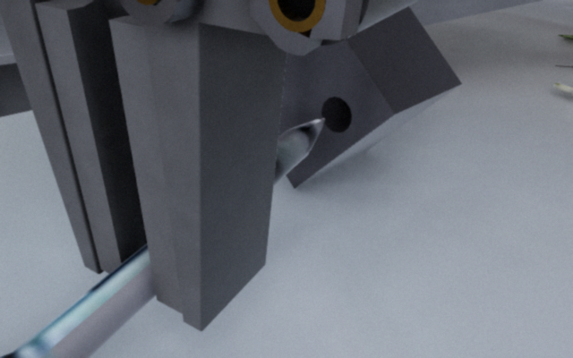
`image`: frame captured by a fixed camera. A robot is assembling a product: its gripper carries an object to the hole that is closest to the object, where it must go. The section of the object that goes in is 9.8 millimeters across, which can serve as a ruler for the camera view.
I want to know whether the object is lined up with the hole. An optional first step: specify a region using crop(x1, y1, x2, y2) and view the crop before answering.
crop(230, 40, 390, 200)
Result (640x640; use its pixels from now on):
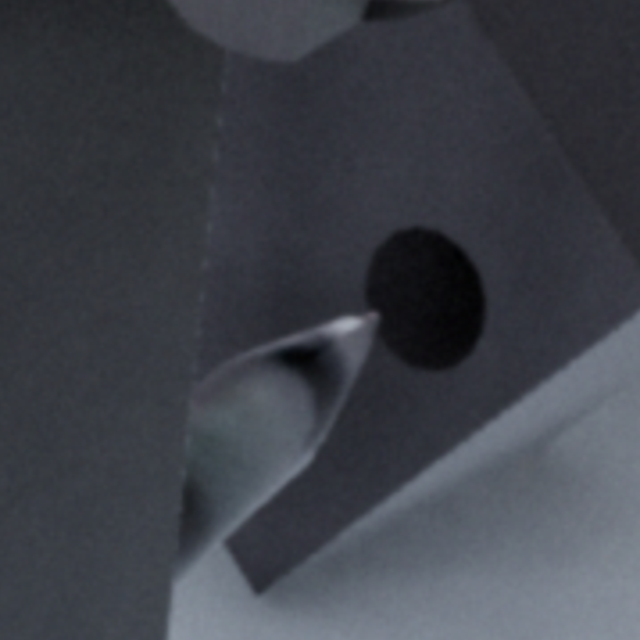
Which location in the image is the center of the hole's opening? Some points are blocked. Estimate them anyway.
[424, 300]
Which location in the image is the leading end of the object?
[375, 317]
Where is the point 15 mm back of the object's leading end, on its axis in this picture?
[285, 395]
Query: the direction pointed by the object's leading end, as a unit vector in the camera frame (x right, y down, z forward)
[0.52, -0.49, 0.70]
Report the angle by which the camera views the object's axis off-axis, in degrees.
37
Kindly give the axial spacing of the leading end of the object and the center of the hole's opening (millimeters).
7.3
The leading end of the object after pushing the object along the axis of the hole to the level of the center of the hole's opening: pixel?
[426, 297]
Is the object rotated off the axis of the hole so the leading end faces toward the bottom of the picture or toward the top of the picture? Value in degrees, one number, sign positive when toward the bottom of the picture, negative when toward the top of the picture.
-12
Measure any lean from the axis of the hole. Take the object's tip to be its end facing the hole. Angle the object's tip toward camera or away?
toward
